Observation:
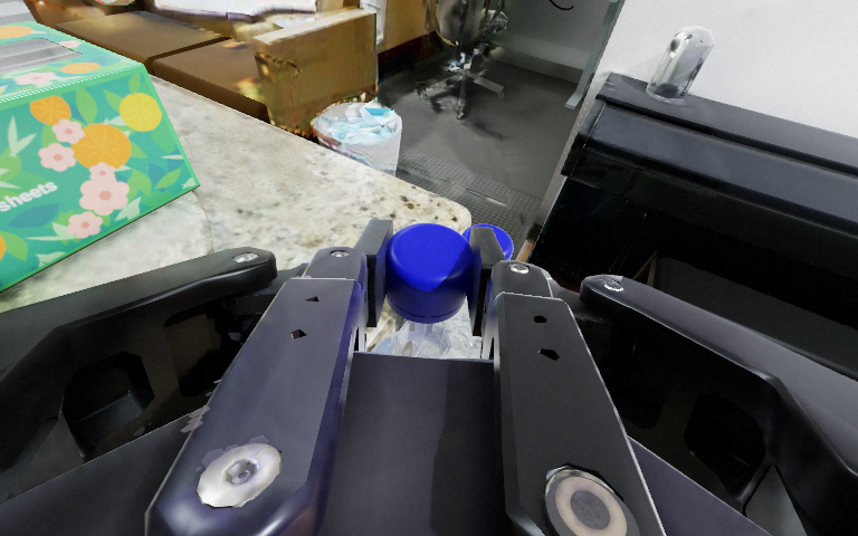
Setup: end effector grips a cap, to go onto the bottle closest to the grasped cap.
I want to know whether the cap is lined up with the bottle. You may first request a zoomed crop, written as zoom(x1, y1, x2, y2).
zoom(360, 200, 560, 400)
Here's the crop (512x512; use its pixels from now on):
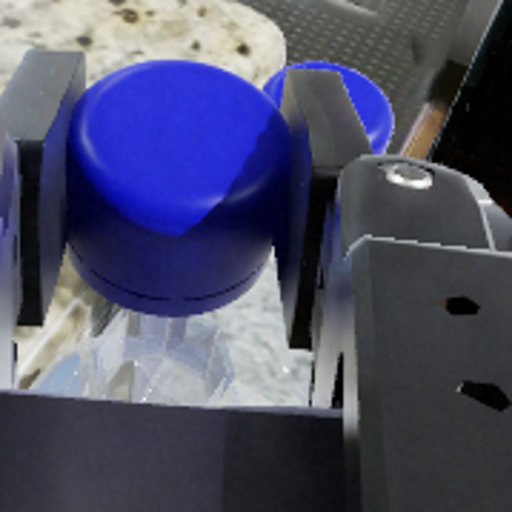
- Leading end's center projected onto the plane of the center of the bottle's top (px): (151, 344)
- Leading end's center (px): (167, 229)
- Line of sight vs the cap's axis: 39°
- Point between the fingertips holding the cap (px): (177, 136)
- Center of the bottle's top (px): (163, 360)

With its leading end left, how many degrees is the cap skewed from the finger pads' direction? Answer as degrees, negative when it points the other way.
2
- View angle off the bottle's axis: 30°
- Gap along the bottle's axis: 30.8 mm

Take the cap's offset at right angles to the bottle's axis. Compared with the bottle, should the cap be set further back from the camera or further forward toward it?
Further forward
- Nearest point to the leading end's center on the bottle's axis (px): (181, 246)

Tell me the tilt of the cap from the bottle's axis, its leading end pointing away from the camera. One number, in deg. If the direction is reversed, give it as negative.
0
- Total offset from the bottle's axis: 3.5 mm
